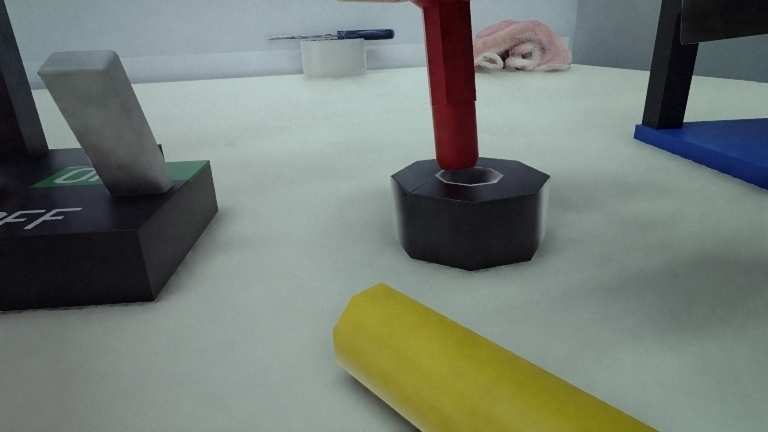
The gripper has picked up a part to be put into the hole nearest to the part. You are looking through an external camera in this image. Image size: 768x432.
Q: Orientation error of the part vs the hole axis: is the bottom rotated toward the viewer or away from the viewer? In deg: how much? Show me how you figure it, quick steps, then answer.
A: If it were straight, the part would be seen about 74° from end-on
It's seen about 79° from end-on
Its tail end leans 79 - 74 = 5° away from the viewer, so its bottom points toward the viewer
So: 5° toward
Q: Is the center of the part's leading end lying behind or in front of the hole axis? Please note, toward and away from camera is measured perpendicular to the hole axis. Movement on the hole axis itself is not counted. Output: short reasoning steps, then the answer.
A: Bottom at (458, 167), hole at (468, 175)
Gap along the axis ≈ 1.5 mm
Pushed straight in, it lands at (458, 171)
Its miss has a component of 3.2 px away from the viewer
Scale that way ≈ 0.95 px/mm
Offset = 3.2 / 0.95 = 3.4 mm
So: behind
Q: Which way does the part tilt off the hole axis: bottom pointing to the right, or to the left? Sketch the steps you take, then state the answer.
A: Bottom at (458, 167)
30 mm back along its center line: (450, 65)
If it were straight, that would be at (460, 65)
The difference has a component of 10.8 px to the left
At about 3.52 px/mm, that's 10.8 / 3.52 = 3.1 mm
Its tail end leans asin(3.1 / 30) = 6° that way, so its bottom points to the right
So: right
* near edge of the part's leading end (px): (457, 170)
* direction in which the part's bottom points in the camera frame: [0.12, 0.96, 0.27]
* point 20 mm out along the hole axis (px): (470, 108)
